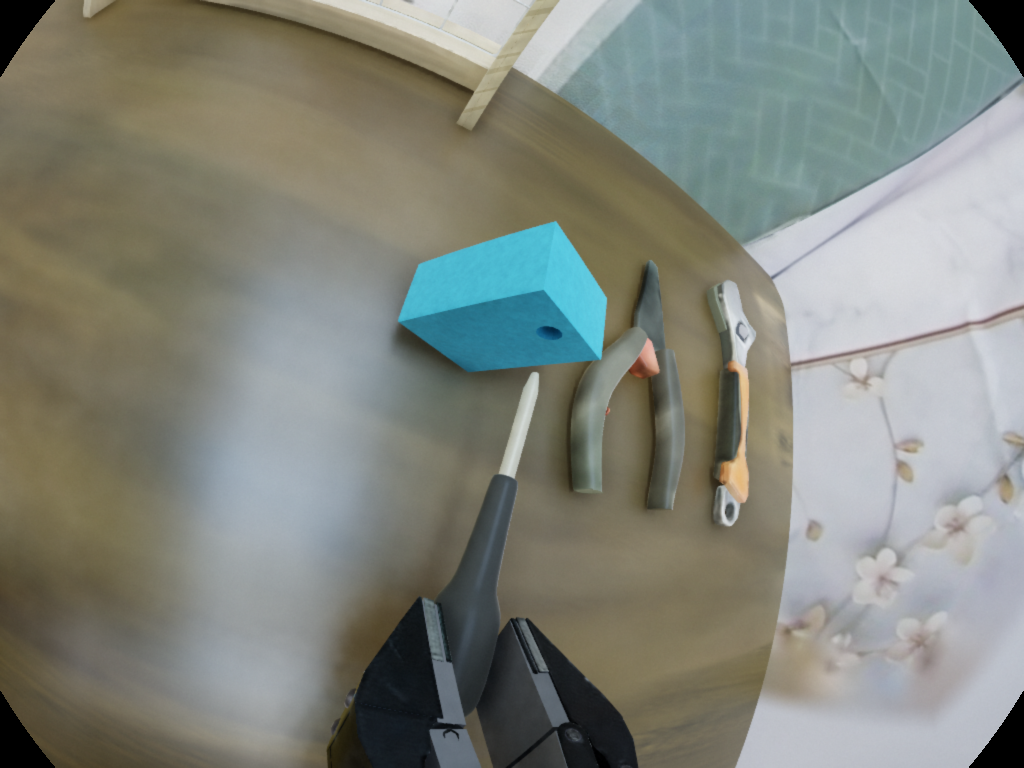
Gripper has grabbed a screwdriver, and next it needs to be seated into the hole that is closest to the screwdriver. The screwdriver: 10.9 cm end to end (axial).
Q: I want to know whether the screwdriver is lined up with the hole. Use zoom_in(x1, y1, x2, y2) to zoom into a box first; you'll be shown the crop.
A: zoom_in(420, 250, 640, 470)
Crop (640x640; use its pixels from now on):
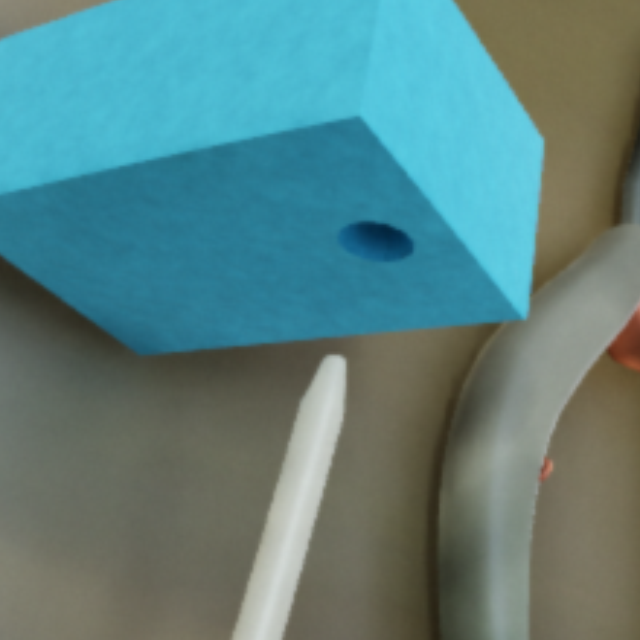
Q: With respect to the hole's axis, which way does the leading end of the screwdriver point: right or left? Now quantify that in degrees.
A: Right, 5°
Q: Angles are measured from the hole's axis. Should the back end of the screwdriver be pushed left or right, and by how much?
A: Right, 5°
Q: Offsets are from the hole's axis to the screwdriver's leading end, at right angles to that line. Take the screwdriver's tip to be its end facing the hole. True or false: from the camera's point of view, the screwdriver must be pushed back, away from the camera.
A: True
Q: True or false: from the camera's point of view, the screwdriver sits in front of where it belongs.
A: True
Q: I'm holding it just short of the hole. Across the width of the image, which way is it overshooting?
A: To the left.
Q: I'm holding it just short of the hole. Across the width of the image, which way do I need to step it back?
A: To the right.
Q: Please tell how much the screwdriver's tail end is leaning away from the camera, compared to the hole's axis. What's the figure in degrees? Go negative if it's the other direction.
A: -1
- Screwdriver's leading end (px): (336, 359)
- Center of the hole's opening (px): (375, 242)
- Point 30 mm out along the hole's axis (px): (333, 483)
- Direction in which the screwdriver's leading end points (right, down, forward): [0.27, -0.88, 0.39]
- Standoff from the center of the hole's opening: 16.9 mm
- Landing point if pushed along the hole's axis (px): (359, 227)
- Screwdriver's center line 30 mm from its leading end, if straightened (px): (286, 628)
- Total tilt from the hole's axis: 5°
